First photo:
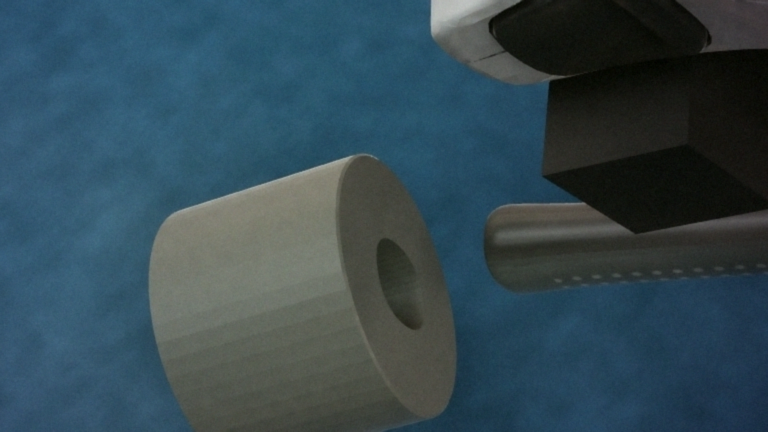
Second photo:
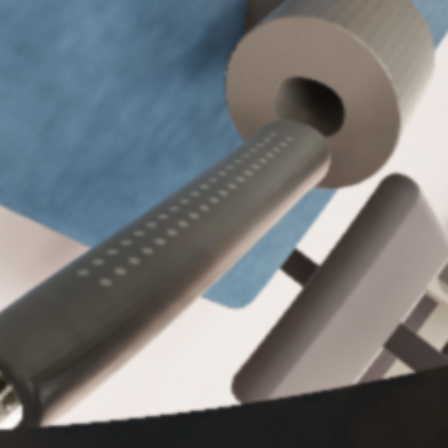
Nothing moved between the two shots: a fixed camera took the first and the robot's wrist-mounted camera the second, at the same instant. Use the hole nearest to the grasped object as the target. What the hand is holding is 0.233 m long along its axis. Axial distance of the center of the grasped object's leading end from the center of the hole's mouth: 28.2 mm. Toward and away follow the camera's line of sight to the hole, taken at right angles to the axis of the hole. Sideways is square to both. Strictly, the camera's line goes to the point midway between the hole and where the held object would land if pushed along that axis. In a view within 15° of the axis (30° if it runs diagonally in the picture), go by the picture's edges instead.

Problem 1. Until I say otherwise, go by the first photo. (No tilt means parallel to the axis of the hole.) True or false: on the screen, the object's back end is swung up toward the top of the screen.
False
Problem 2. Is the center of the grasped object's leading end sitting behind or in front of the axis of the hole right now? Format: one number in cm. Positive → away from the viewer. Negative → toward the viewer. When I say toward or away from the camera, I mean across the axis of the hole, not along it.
-0.7
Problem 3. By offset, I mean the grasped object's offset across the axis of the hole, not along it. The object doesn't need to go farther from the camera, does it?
Yes, it does.
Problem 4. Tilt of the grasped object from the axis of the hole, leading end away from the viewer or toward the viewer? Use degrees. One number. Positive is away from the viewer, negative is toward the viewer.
6.2
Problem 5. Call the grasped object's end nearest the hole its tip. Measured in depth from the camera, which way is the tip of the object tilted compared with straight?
Away from the camera
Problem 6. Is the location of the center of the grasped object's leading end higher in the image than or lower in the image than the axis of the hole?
higher
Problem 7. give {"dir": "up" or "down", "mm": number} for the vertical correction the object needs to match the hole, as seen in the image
{"dir": "down", "mm": 1}
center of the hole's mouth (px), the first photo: (400, 284)
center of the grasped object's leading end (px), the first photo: (500, 250)
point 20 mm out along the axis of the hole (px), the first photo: (478, 261)
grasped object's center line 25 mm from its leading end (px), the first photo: (604, 243)
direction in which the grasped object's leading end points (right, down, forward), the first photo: [-0.89, 0.07, 0.45]
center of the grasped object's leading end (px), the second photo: (295, 149)
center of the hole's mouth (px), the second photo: (308, 107)
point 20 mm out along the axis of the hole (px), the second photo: (284, 135)
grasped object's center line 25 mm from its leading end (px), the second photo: (263, 177)
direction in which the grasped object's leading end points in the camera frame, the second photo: [0.56, -0.28, 0.78]
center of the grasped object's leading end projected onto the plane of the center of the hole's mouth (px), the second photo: (328, 107)
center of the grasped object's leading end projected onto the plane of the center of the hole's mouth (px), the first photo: (388, 283)
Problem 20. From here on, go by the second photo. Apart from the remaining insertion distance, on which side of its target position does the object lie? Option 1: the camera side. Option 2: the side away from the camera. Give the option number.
1
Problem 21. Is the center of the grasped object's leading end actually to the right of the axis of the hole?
yes
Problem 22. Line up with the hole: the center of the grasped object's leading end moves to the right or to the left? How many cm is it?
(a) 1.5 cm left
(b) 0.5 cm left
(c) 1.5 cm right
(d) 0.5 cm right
b
